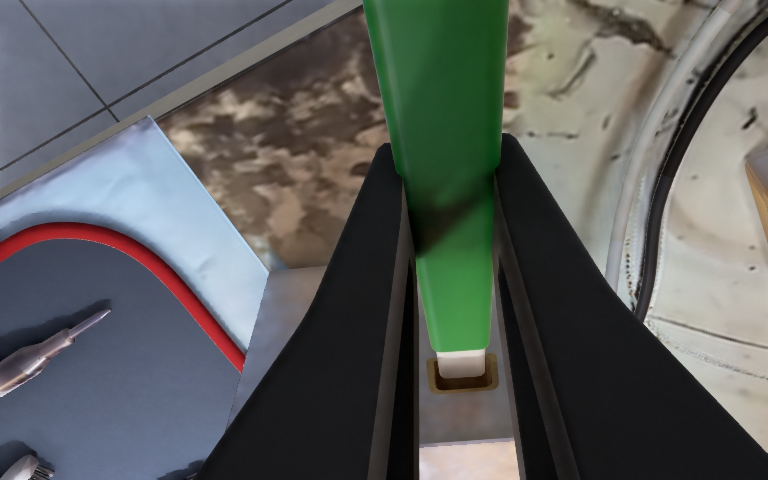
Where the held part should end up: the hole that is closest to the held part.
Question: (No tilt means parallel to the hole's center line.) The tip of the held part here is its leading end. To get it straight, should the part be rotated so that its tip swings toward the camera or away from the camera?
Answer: Toward the camera
